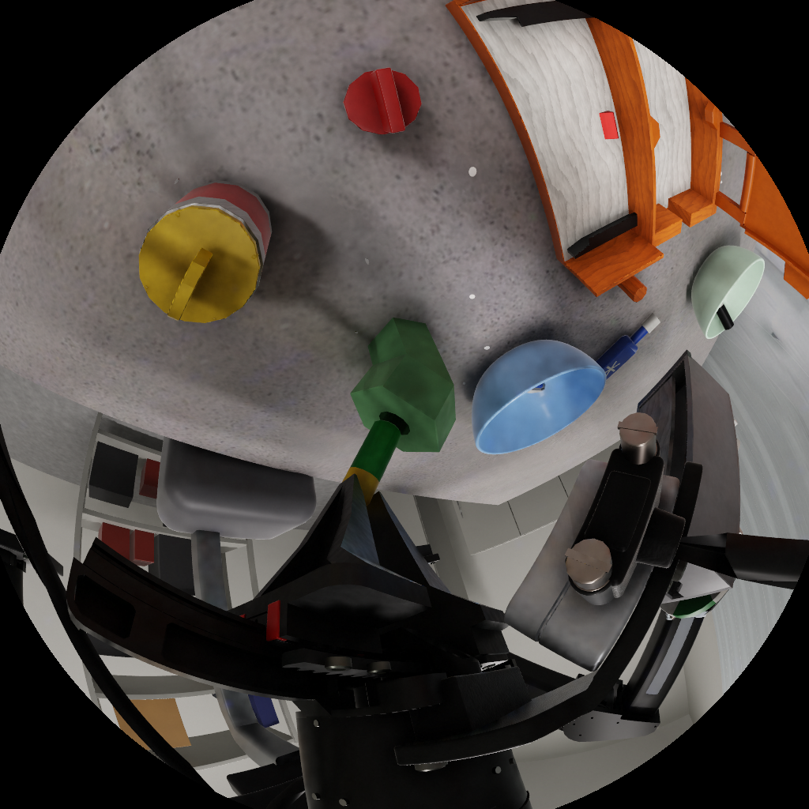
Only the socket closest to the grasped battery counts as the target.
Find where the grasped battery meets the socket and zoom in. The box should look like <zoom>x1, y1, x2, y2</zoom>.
<zoom>320, 390, 430, 500</zoom>
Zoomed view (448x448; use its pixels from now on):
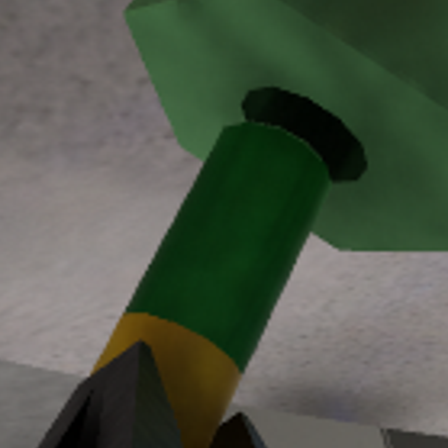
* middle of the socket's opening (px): [303, 136]
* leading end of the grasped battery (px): [277, 156]
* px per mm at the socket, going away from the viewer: 3.4
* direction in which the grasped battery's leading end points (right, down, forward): [0.36, -0.73, 0.58]
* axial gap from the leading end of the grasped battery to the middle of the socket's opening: 4.9 mm
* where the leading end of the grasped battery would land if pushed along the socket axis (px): [294, 129]
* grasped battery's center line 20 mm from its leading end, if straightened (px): [200, 274]
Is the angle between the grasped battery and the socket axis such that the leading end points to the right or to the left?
left
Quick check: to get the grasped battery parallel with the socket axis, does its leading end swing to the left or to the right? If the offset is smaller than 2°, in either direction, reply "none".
right
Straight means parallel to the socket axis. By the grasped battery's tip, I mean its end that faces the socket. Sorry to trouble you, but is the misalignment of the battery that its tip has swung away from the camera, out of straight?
Yes
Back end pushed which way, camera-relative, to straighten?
Away from the camera.
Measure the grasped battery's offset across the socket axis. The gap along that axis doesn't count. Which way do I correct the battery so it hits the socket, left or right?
right
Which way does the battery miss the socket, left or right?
left
